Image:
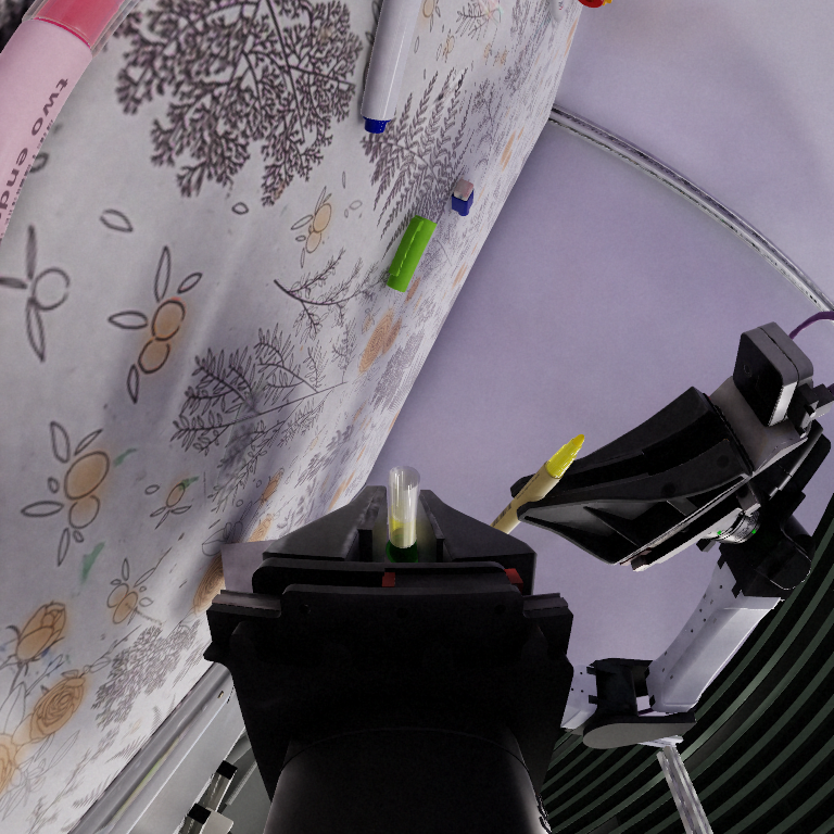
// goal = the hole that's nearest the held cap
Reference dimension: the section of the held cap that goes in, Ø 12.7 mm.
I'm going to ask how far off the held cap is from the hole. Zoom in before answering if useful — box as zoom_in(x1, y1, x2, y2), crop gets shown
zoom_in(330, 450, 470, 590)
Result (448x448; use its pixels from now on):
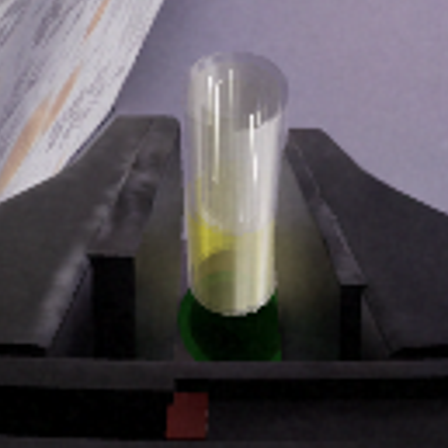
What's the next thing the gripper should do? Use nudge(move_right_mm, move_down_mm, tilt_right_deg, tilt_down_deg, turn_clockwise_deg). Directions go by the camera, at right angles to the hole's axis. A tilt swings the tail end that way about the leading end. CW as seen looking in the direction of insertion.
nudge(3.3, 2.7, 15, 10, 0)
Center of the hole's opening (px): (237, 325)
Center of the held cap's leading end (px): (232, 279)
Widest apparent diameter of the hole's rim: 99 px
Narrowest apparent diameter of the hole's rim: 86 px
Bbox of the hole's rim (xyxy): [188, 280, 284, 370]
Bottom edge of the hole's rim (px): (236, 370)
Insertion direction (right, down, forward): [-0.29, 0.64, 0.72]
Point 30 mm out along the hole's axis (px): (299, 237)
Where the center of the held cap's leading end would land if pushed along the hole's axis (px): (215, 305)
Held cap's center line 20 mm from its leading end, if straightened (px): (273, 216)
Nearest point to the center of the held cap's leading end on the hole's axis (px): (254, 299)
